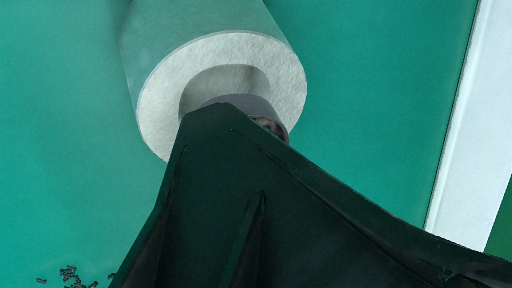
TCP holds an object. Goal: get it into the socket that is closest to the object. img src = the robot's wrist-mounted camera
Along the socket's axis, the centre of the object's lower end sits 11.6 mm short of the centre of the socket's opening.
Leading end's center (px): (229, 133)
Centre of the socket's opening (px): (225, 108)
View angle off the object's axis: 42.8°
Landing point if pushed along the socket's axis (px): (218, 106)
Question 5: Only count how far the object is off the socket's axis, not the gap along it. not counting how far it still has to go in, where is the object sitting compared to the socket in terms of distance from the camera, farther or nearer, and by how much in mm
nearer, 2 mm
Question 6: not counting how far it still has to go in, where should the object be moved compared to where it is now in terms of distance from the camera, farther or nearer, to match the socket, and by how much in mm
farther, 2 mm
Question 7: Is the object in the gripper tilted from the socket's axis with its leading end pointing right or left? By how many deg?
Right, 0.8°
